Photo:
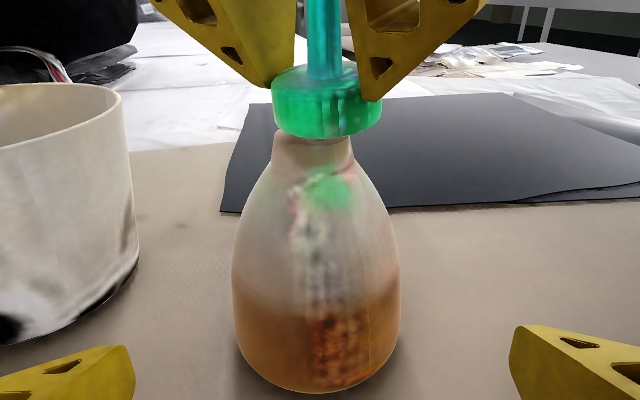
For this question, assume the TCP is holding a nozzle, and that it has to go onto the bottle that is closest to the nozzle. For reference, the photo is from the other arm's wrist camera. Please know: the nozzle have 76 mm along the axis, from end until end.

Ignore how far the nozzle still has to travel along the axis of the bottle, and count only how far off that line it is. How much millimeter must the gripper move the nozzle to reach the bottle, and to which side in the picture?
5 mm to the left
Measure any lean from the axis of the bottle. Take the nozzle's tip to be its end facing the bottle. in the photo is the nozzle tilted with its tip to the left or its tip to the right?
right
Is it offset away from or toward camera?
Toward
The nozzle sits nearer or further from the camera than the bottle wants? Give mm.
Nearer, 5 mm.
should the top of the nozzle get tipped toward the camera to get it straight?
no
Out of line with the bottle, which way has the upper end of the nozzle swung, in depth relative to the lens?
Toward the lens
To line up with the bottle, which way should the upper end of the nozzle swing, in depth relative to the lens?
Away from the lens
